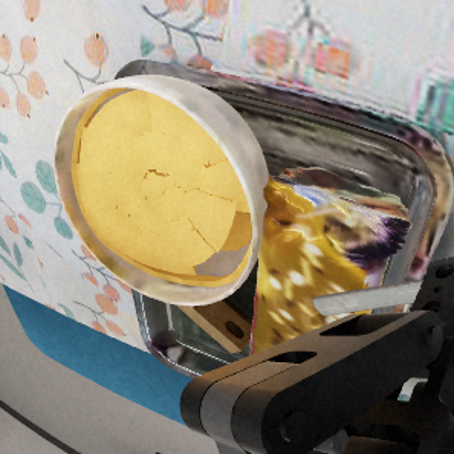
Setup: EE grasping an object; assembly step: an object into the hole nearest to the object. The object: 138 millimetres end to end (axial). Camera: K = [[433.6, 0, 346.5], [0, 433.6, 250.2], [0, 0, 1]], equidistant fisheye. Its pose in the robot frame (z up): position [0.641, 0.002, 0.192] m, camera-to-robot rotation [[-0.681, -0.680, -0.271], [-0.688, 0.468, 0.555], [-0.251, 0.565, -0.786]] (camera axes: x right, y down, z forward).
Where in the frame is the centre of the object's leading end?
(317, 307)
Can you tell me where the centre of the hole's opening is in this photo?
(234, 329)
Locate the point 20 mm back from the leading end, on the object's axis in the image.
(353, 302)
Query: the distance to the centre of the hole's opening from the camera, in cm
27.8 cm
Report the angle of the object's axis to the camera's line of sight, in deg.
50
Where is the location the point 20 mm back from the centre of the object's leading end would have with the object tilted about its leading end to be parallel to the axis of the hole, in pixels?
(343, 298)
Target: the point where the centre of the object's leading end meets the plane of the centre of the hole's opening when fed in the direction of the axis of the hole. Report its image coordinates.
(236, 333)
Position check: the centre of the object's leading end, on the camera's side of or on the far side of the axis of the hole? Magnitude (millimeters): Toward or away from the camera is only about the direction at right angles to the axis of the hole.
0 mm
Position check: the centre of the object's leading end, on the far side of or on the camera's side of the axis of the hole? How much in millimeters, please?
0 mm
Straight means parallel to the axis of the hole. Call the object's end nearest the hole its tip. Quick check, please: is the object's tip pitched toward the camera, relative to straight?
Yes
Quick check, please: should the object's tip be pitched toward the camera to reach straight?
No
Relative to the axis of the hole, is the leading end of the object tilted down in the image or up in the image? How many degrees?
9° up
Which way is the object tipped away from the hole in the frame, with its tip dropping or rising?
rising
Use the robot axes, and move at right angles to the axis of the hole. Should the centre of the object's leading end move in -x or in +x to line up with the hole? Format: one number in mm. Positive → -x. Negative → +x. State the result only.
-2
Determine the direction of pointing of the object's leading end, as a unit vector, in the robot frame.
[0.27, 0.95, -0.15]
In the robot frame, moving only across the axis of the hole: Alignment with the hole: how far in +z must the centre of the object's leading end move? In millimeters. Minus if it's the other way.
-1
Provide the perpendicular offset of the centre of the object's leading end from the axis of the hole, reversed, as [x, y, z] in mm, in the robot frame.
[2.1, -0.3, -1.0]
